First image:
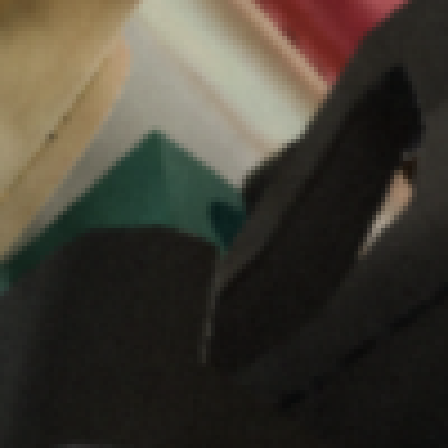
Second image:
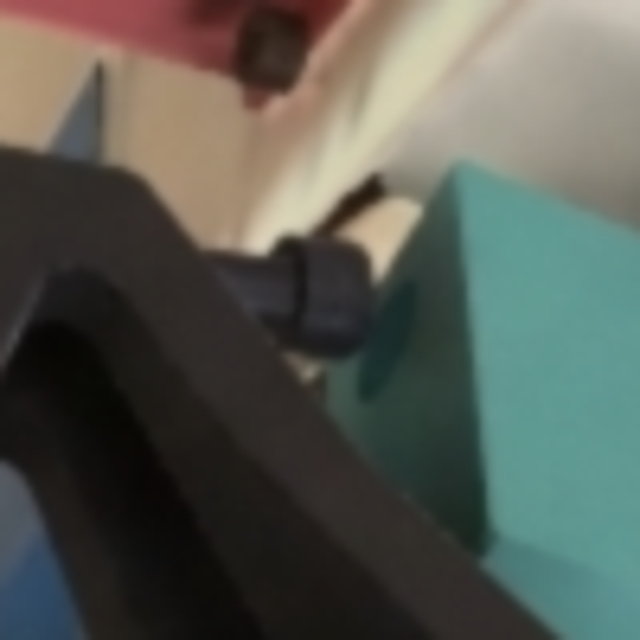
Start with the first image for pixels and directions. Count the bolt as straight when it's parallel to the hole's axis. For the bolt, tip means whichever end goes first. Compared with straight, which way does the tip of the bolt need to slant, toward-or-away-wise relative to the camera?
Toward the camera
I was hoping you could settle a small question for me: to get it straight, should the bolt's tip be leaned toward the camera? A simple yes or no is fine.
Yes
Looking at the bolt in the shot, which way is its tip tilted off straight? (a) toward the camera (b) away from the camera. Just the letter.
b
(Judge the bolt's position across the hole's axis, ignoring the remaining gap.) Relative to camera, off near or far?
Far
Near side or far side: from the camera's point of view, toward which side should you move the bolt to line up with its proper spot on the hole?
Near side
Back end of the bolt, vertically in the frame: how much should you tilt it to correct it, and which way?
4°, up
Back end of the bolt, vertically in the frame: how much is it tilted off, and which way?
4°, down
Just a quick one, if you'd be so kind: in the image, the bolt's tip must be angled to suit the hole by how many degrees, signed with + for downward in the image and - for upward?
+4°
